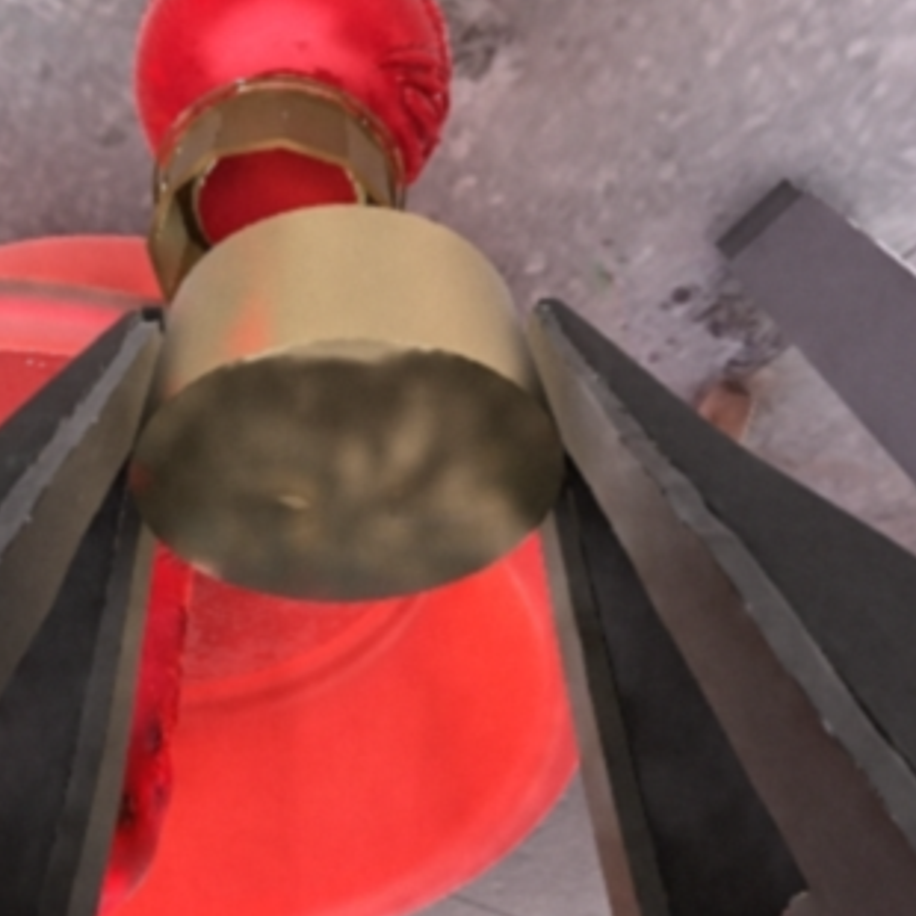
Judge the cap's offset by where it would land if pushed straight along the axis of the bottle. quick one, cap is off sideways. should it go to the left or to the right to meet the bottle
to the left
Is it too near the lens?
Yes
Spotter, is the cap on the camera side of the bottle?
Yes
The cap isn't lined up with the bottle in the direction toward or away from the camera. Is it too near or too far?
Too near
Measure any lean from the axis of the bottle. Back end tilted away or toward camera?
away
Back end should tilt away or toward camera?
toward
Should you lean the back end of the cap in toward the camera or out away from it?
toward
